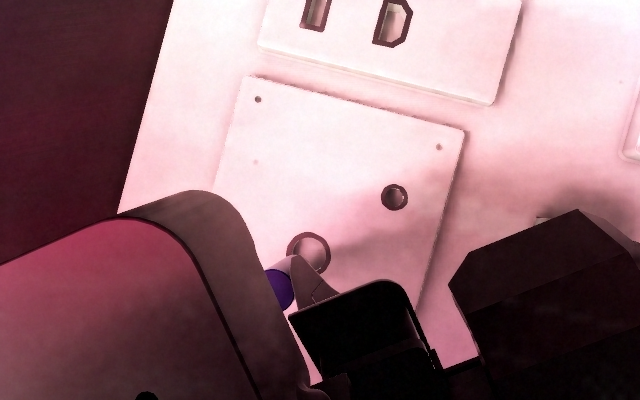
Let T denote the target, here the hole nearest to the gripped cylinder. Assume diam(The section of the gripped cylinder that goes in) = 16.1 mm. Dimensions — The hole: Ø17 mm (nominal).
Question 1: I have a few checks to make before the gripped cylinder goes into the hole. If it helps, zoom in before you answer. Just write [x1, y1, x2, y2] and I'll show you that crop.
[240, 230, 360, 350]
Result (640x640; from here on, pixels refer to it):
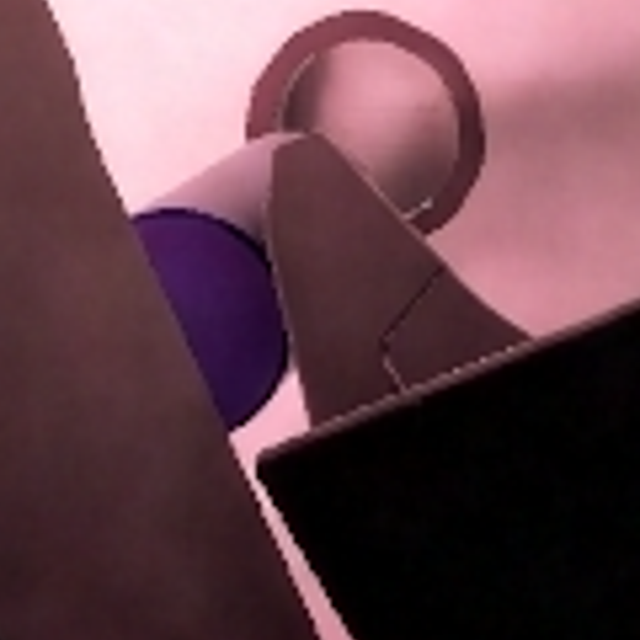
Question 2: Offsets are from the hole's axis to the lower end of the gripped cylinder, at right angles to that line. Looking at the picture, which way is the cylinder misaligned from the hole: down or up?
Down
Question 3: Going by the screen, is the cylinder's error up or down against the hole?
The error is down on the screen.
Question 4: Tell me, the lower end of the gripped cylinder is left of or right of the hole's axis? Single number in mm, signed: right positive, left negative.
-4.0
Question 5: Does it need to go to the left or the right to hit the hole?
right
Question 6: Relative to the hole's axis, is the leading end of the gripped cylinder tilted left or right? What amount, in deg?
Right, 1°
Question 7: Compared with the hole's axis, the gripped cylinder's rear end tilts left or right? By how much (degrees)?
Left, 1°
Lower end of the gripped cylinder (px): [293, 226]
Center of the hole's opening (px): [365, 134]
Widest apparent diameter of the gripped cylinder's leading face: 191 px
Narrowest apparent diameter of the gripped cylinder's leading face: 185 px
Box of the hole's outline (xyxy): [271, 40, 458, 229]
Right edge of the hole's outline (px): [459, 135]
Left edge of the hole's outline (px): [271, 133]
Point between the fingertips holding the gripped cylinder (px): [191, 251]
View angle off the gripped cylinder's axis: 12°
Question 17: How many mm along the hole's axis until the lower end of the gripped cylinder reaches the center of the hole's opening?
Unclear when looking along the axis: probably 12 to 38 mm. A look from the side would help.
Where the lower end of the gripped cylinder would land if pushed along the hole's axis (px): [321, 200]
